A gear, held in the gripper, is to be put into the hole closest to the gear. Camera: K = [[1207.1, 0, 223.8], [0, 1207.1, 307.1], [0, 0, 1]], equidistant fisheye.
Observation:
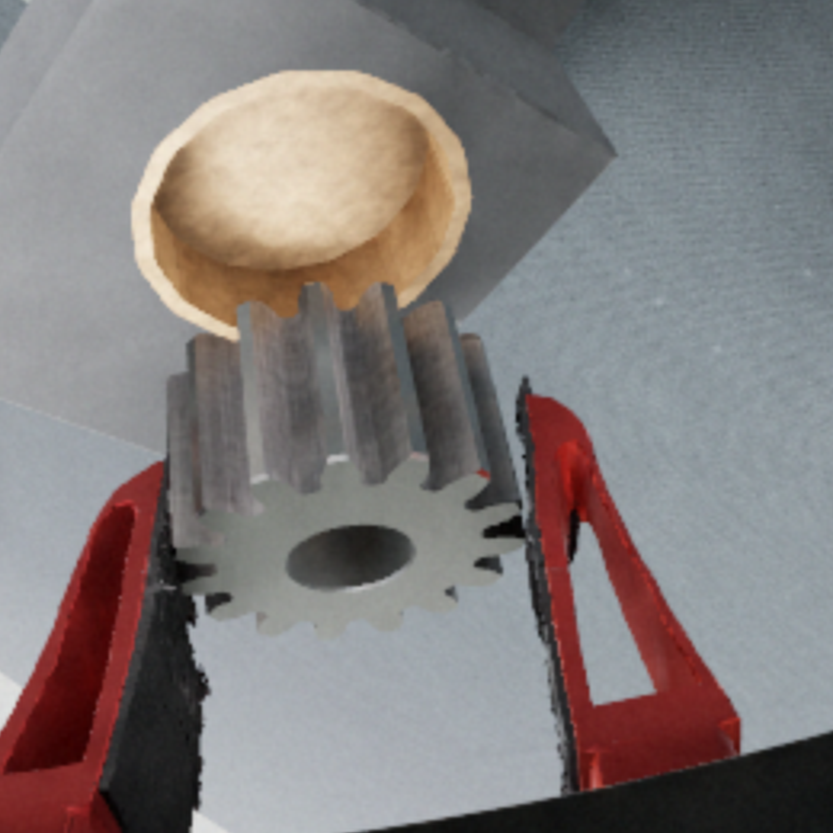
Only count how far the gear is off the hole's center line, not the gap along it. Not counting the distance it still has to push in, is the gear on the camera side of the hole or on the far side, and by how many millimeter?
On the far side, 7.3 mm.
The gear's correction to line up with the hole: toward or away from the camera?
Toward
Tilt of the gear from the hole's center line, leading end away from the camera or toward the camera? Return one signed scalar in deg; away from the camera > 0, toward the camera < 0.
-5
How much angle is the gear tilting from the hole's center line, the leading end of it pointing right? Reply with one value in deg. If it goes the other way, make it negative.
5
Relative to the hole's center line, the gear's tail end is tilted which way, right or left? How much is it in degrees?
left, 5 degrees
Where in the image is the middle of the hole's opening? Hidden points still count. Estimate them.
(304, 219)
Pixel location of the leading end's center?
(327, 390)
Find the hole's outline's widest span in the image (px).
308 px
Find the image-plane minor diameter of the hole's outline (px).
242 px
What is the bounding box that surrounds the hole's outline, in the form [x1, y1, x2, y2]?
[148, 87, 454, 333]
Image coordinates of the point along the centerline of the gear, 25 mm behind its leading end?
(350, 555)
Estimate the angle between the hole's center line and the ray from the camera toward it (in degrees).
39 degrees
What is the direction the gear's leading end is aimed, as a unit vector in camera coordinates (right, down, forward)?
[-0.05, -0.74, 0.67]
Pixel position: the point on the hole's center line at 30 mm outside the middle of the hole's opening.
(344, 365)
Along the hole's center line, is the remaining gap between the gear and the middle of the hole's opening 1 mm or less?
no
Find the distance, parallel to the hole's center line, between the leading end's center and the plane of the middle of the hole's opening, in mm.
26.6 mm
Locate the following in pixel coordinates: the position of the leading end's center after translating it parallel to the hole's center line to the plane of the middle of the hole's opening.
(295, 261)
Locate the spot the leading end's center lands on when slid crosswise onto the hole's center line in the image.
(339, 346)
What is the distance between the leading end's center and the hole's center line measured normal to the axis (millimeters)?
7.8 mm
